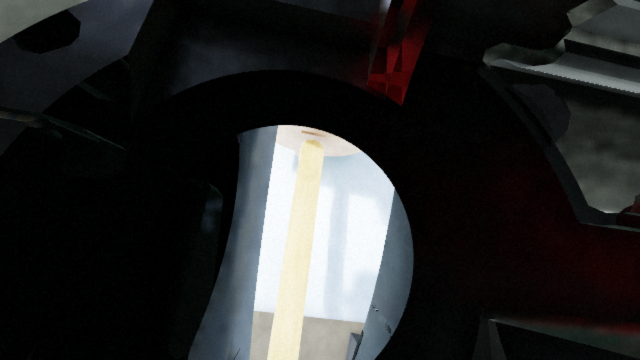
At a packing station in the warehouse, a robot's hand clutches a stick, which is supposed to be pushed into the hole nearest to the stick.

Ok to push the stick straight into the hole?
Not yet. Turn the stick 13° counterclockwise, as seen from its tail end. Then push it straight in.
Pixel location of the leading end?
[313, 140]
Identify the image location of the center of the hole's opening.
[313, 134]
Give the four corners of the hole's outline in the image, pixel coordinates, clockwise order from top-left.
[301, 130], [326, 135], [325, 137], [301, 132]
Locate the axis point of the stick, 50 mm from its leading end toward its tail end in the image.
[297, 253]
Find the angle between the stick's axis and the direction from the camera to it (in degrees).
64°
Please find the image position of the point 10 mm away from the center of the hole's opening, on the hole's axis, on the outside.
[310, 154]
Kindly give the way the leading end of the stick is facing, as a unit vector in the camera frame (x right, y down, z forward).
[0.12, -0.95, 0.27]
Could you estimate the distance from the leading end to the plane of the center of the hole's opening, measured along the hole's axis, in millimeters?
3.3 mm
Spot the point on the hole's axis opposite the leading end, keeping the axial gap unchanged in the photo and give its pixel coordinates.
[312, 140]
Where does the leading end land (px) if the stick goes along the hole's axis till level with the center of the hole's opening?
[314, 134]
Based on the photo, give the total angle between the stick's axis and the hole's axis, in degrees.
2°
